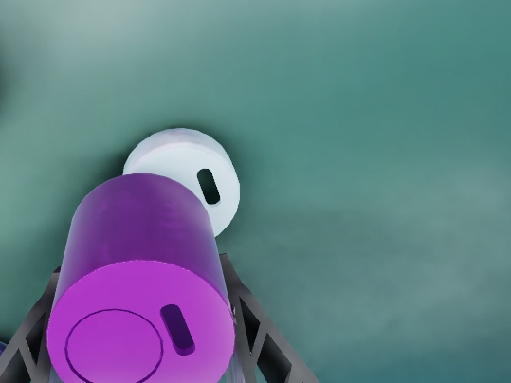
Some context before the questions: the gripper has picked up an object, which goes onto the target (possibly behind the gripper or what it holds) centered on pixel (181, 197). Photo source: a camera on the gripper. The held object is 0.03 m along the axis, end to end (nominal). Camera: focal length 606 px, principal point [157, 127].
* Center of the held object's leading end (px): [141, 237]
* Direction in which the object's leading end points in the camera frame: [-0.02, -0.33, 0.94]
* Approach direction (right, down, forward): [-0.05, -0.34, 0.94]
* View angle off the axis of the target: 27 degrees
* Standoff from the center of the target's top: 3.0 mm
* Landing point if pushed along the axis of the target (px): [141, 230]
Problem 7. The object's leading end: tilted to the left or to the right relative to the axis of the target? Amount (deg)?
Right, 1 degree
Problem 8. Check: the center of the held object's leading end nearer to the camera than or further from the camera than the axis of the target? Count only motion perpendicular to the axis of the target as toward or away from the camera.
Further
